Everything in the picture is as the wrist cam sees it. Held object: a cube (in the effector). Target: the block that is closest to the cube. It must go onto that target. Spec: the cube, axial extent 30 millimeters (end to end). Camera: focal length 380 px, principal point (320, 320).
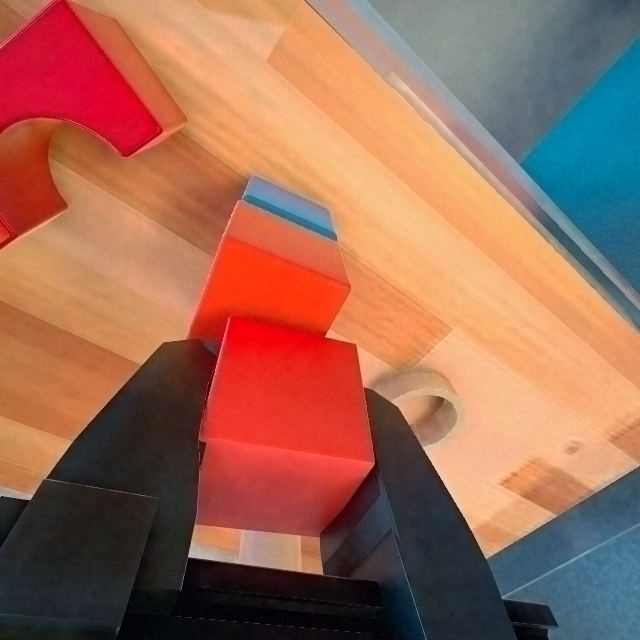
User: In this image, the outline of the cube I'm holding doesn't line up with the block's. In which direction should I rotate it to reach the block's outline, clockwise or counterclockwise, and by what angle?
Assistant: Clockwise, 8°.

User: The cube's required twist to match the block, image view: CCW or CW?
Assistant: CW

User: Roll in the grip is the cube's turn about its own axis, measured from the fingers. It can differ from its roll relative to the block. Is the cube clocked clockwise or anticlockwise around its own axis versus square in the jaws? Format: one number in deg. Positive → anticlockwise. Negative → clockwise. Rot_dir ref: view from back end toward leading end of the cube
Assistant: +6

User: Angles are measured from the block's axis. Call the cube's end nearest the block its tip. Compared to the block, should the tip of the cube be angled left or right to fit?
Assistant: Left.

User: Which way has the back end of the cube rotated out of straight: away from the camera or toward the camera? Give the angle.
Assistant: Away from the camera, 6°

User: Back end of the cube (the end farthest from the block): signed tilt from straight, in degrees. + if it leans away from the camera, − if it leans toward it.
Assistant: 6°

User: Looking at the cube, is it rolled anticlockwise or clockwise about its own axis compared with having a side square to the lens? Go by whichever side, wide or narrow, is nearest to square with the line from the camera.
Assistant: Clockwise
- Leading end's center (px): (279, 374)
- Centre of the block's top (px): (242, 368)
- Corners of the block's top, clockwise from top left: (222, 234), (354, 288), (256, 460), (150, 435)
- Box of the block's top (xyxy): [150, 234, 354, 460]
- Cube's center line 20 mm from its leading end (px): (274, 445)
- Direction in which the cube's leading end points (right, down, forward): [-0.03, -0.61, 0.79]
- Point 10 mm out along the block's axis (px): (238, 397)
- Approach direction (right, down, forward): [-0.08, -0.52, 0.85]
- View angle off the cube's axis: 46 degrees
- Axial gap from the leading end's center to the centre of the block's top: 1.8 mm
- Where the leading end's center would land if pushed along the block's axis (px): (279, 369)
